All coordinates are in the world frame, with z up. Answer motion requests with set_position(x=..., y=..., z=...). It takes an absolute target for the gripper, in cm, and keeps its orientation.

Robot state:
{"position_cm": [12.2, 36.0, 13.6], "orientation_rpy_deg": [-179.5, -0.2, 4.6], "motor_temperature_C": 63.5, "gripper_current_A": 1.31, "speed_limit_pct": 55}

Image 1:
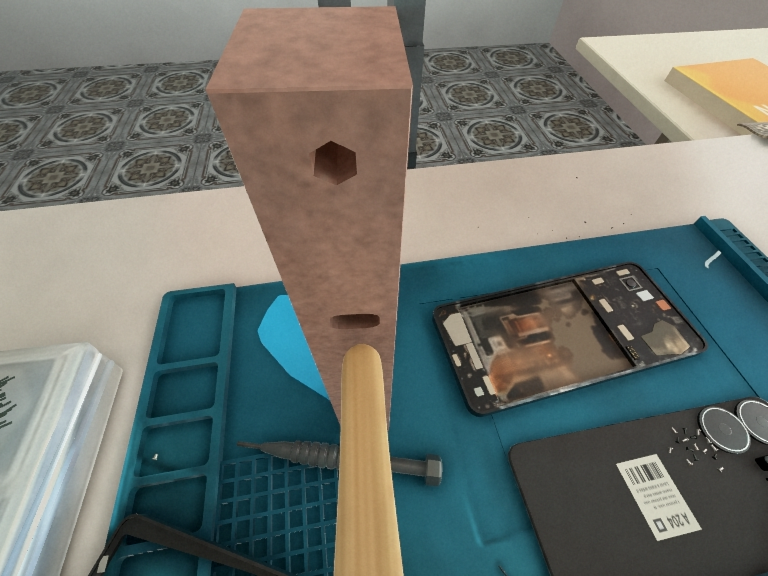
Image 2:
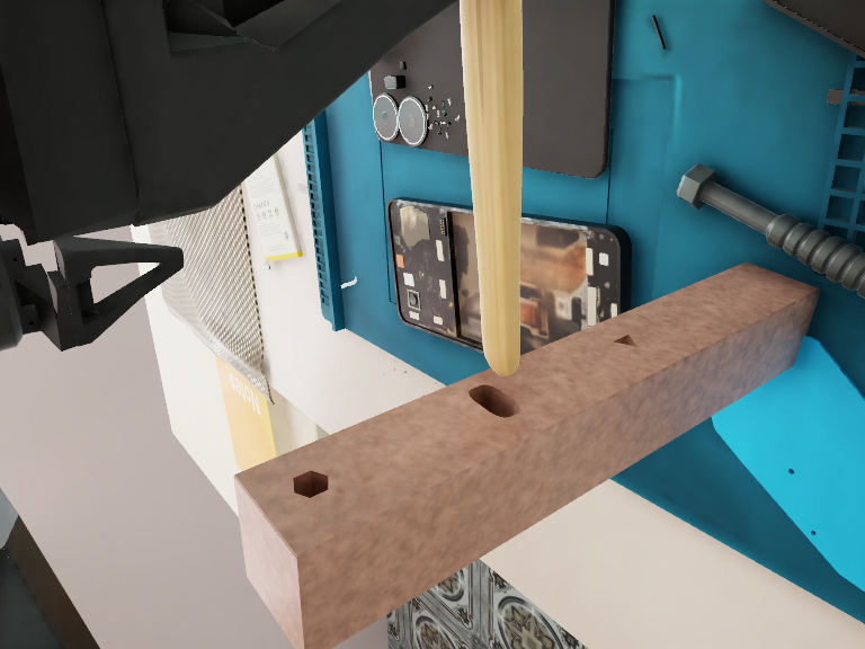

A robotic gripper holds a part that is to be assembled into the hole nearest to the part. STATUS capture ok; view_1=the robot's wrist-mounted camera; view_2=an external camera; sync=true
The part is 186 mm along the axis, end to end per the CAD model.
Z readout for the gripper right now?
13.6 cm
